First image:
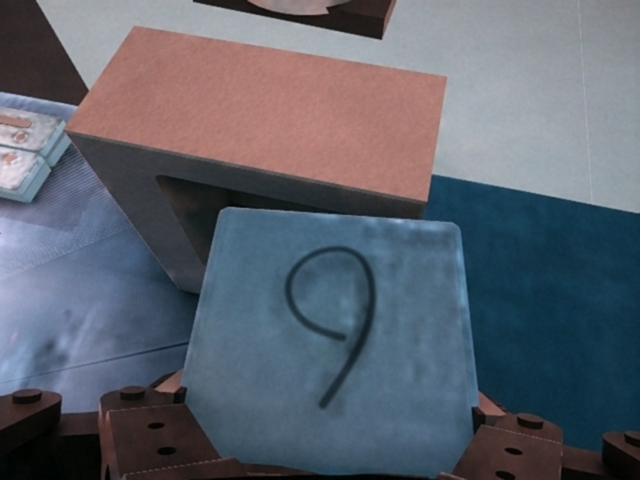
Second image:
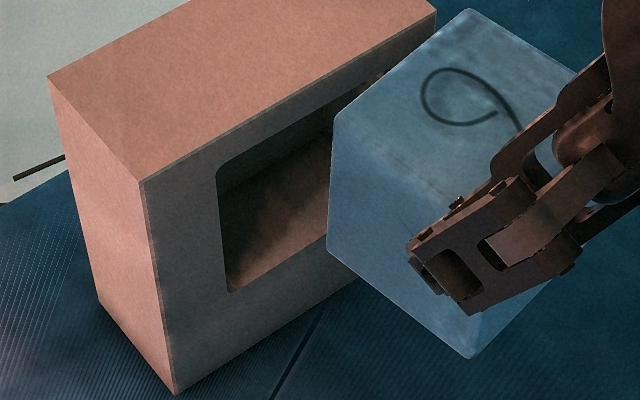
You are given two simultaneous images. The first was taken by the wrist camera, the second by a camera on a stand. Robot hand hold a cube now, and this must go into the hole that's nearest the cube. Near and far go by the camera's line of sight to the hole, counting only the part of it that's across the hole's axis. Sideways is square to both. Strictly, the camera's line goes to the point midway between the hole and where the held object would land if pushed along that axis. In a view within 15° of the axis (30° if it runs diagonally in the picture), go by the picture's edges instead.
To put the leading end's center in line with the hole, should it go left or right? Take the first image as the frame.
Left
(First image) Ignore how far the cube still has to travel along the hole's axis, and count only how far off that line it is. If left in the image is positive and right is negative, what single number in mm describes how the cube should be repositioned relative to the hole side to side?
+26.5 mm
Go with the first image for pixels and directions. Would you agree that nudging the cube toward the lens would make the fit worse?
Yes
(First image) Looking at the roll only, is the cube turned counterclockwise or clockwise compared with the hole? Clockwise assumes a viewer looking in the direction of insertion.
Clockwise
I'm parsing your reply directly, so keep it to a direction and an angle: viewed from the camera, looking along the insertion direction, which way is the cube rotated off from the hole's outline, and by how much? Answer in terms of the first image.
clockwise 2°
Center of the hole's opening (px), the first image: (266, 246)
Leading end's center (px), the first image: (334, 264)
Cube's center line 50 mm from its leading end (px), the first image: (326, 414)
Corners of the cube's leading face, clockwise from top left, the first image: (219, 203), (463, 219), (411, 305), (249, 294)
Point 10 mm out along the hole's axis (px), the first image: (259, 268)
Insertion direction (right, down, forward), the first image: [0.24, -0.85, 0.47]
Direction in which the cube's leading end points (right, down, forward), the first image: [0.06, -0.88, 0.47]
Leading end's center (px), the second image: (394, 128)
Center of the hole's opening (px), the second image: (307, 184)
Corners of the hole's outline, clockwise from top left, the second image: (214, 168), (394, 63), (385, 197), (227, 296)
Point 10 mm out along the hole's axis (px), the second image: (325, 202)
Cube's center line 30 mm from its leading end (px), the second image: (462, 176)
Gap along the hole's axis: 9.4 mm
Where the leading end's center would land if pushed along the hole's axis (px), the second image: (376, 112)
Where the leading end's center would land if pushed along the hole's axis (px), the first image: (340, 241)
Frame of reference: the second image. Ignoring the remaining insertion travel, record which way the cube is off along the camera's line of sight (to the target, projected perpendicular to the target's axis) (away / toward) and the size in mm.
Toward, 1.7 mm
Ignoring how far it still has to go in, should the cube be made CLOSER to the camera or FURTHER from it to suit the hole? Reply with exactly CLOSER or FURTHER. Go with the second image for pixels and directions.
FURTHER
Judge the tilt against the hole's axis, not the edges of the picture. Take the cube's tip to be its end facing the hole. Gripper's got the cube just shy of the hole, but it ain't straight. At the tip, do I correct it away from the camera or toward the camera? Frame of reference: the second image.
Away
